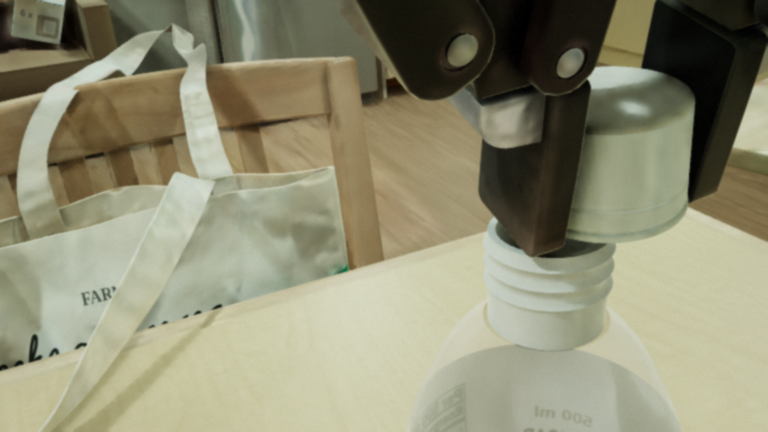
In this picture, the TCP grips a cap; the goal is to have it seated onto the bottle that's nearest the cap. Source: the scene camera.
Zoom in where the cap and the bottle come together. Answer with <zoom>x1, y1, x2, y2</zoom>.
<zoom>428, 30, 768, 370</zoom>
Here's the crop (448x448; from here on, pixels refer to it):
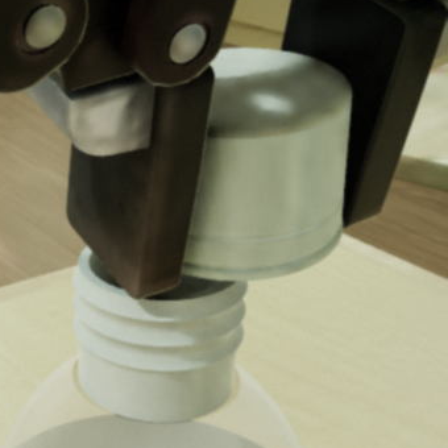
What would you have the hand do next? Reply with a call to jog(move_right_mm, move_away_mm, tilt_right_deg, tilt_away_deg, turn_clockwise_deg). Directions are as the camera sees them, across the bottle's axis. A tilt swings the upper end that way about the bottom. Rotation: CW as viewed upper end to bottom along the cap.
jog(-10.3, -4.4, 2, 6, 0)
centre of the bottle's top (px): (159, 262)
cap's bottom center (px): (229, 224)
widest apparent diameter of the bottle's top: 165 px
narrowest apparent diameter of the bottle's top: 71 px
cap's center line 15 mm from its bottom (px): (233, 136)
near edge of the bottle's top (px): (154, 300)
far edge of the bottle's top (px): (163, 228)
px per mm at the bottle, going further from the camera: 2.9
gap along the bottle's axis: 4.9 mm
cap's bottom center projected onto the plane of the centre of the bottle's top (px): (227, 253)
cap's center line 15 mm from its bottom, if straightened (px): (236, 132)
